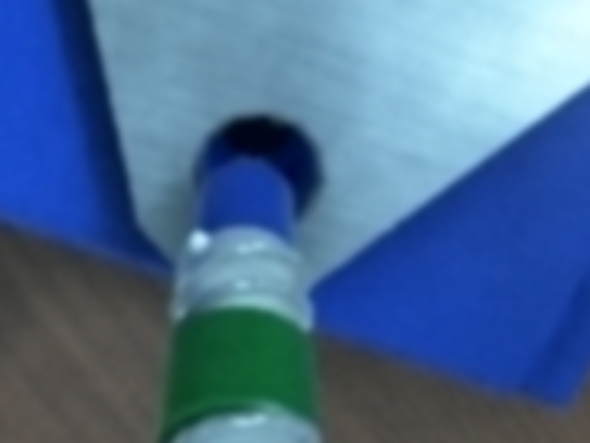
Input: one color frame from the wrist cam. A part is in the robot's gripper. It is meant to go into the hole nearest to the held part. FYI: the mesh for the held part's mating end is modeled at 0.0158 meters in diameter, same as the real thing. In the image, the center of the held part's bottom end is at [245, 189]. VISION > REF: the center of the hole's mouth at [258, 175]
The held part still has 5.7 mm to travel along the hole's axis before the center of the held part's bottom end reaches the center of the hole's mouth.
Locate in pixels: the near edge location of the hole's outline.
[257, 112]
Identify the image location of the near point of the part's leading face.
[244, 154]
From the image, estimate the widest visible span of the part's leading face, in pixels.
83 px
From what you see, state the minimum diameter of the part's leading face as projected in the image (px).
67 px
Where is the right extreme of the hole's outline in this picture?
[321, 174]
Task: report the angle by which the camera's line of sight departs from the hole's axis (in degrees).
15°
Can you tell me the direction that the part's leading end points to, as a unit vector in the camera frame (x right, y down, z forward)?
[0.03, -0.66, 0.75]
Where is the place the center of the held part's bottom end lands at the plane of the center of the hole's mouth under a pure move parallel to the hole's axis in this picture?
[245, 180]
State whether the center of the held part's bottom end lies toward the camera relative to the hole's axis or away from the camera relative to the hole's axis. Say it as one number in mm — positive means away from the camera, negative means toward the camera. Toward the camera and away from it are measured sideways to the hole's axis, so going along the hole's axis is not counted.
+0.9
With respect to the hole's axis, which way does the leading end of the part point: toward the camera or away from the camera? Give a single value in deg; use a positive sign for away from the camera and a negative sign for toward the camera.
-19
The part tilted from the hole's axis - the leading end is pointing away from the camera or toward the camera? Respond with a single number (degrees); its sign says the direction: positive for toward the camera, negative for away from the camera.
+19
